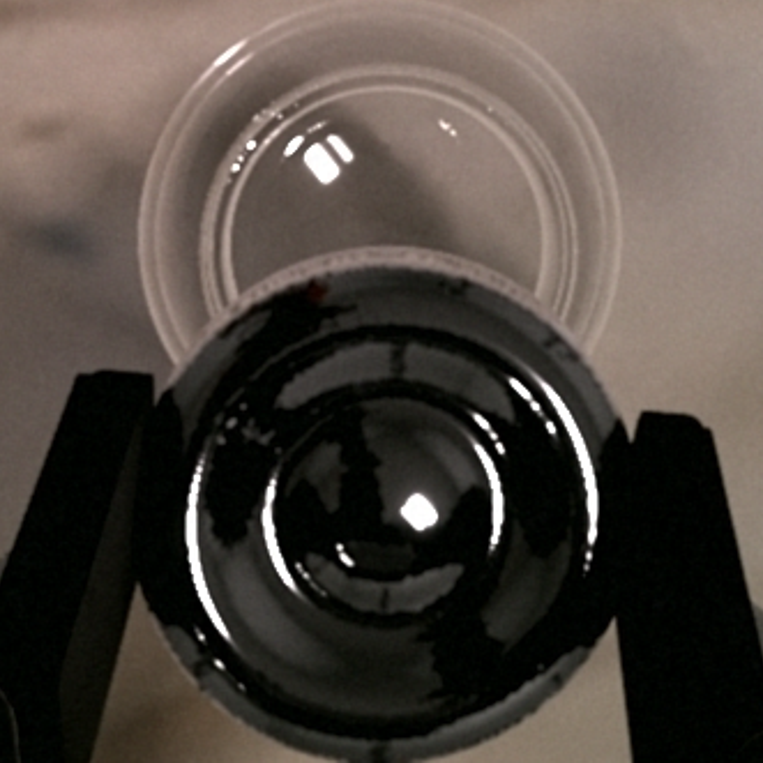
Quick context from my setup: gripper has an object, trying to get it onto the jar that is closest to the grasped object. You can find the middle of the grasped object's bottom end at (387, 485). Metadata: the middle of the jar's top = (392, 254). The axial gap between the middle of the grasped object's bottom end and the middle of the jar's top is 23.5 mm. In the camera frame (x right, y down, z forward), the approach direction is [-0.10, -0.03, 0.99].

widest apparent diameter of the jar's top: 378 px
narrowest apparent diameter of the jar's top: 368 px
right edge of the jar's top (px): (578, 253)
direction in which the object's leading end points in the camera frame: [-0.09, -0.03, 1.00]
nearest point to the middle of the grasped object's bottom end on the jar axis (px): (399, 269)
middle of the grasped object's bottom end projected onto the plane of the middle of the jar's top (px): (382, 441)
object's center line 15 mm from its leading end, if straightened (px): (391, 522)
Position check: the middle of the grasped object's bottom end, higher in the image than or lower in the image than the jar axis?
lower
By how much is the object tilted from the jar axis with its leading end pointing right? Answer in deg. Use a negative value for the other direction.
1
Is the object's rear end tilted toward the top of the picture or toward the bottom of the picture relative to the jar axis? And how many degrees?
up, 1°
